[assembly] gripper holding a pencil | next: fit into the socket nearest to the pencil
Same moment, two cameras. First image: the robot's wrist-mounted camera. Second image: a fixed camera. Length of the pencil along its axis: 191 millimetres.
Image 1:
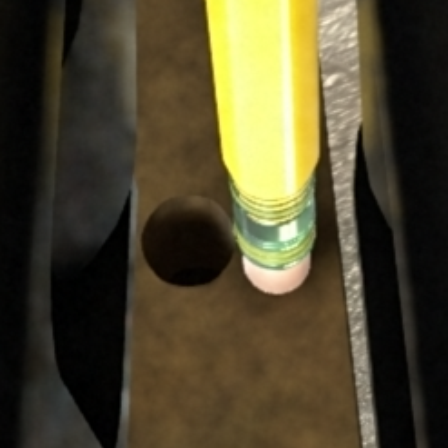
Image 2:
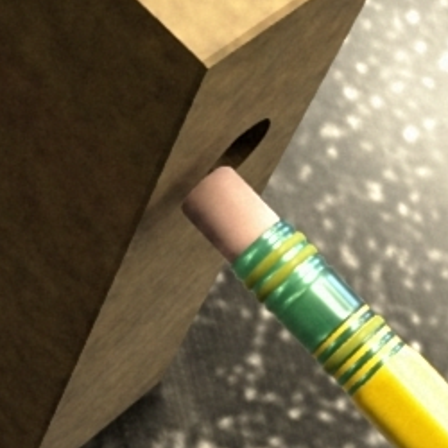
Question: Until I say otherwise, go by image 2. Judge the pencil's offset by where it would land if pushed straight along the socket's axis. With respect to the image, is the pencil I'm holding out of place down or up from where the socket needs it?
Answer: down

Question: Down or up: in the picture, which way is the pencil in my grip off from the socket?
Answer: down

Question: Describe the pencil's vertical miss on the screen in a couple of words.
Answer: Too far down

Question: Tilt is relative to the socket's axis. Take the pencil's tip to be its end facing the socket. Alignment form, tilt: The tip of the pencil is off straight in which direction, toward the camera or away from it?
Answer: The tip is off straight by 4.2° toward the camera.

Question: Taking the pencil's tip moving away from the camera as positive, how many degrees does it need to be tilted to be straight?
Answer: 4.2°

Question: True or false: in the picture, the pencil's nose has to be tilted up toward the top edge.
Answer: False

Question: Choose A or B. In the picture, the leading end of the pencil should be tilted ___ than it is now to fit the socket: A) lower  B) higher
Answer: A

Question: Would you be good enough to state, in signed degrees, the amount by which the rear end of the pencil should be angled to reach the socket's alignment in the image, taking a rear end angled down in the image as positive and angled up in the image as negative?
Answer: -2.5°

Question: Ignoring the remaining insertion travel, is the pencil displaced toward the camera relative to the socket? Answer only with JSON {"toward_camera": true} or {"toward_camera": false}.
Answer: {"toward_camera": true}

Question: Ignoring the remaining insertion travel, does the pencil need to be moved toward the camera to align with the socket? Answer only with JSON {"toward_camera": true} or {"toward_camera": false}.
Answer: {"toward_camera": false}

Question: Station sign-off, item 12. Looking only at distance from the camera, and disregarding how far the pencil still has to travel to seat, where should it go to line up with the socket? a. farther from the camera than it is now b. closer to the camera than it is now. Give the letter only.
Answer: a
